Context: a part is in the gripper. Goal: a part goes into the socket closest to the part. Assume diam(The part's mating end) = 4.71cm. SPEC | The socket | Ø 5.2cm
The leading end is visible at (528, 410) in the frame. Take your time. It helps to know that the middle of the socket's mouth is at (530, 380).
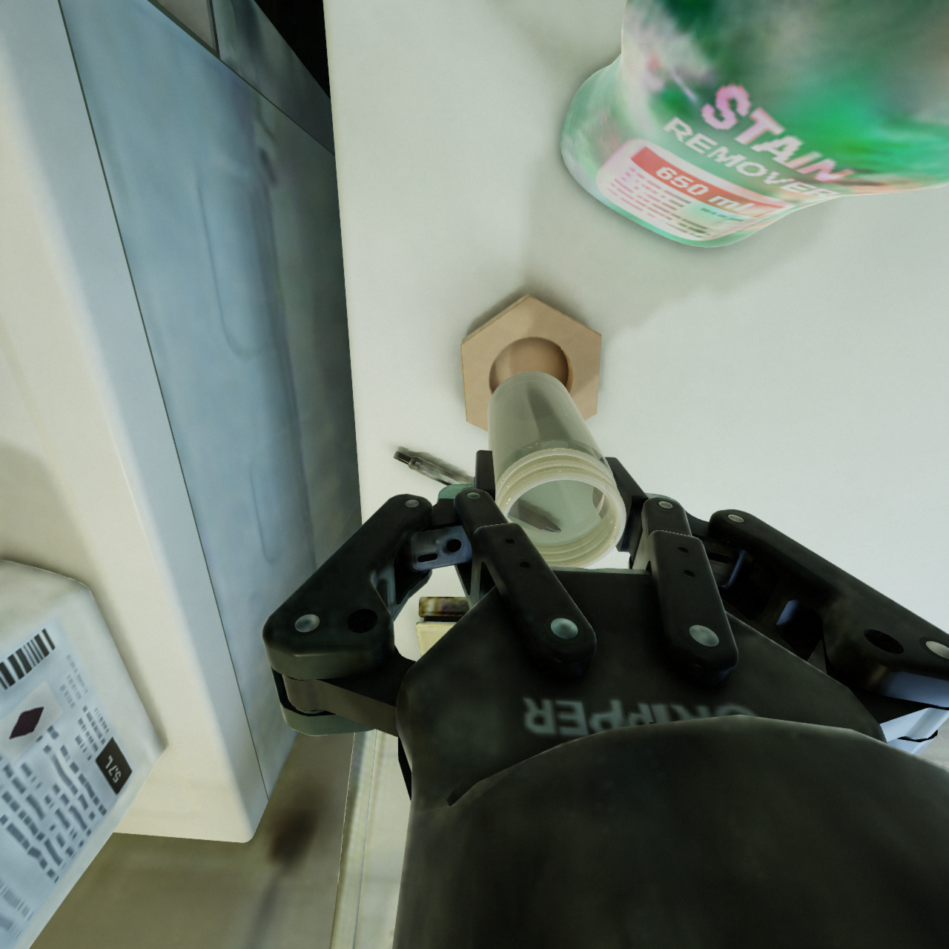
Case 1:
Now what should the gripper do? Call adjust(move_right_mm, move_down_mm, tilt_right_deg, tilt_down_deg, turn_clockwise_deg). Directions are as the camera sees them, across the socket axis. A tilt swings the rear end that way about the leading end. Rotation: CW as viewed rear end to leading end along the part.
adjust(3.1, -10.8, -1, -5, 0)
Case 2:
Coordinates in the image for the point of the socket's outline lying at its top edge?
(533, 336)
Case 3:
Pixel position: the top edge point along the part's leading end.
(531, 370)
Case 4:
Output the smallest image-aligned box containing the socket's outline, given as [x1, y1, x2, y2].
[488, 336, 572, 420]
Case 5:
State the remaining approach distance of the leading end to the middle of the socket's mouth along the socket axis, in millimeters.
Unclear when looking along the axis: about 9 to 36 mm. A side view would help.
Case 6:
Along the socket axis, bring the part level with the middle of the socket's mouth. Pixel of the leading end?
(524, 397)
